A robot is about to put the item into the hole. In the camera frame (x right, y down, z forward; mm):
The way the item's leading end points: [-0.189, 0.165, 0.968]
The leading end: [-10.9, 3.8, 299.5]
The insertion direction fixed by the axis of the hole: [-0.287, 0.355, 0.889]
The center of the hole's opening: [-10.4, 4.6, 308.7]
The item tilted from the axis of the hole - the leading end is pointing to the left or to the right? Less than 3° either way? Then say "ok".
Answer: Right
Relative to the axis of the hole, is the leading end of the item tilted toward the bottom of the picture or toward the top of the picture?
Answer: Up
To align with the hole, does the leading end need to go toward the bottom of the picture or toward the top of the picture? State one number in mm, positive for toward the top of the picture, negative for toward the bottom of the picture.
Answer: 2.7
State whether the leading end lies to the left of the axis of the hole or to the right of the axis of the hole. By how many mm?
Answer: 3.0 mm left
